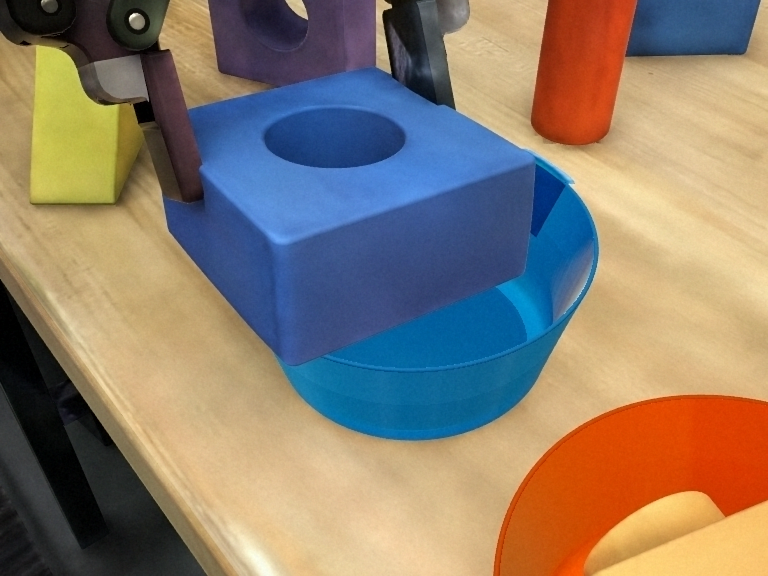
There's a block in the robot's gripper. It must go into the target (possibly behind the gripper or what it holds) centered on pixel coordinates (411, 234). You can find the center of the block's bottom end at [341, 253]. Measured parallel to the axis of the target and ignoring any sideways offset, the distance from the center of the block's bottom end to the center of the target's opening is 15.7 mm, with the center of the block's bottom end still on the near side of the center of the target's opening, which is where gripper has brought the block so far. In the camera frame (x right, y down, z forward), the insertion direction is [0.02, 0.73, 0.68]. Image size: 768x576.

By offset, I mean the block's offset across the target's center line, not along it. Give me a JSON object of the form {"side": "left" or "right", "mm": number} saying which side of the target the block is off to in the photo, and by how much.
{"side": "left", "mm": 21.7}
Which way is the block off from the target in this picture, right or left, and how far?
Left, 21.7 mm
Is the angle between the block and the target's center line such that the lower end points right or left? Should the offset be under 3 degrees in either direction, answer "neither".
neither
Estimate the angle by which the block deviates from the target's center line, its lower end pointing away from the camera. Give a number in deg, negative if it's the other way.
-7.5
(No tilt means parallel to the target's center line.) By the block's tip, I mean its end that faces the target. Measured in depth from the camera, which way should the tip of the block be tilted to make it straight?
Away from the camera
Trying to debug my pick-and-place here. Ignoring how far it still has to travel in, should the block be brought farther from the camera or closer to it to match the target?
Farther
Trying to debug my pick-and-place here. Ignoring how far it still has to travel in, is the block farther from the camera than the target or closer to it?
Closer
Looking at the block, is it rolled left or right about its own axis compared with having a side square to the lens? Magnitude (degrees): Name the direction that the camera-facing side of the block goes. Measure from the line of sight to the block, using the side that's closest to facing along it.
30.5 degrees right
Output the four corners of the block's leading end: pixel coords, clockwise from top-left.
[165, 233], [379, 167], [529, 274], [288, 374]
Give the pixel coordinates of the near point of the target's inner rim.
[421, 368]
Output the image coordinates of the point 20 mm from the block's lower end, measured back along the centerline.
[339, 193]
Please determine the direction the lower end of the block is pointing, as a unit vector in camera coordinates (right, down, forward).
[0.00, 0.81, 0.58]
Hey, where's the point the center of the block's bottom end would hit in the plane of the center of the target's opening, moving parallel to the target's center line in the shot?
[344, 292]
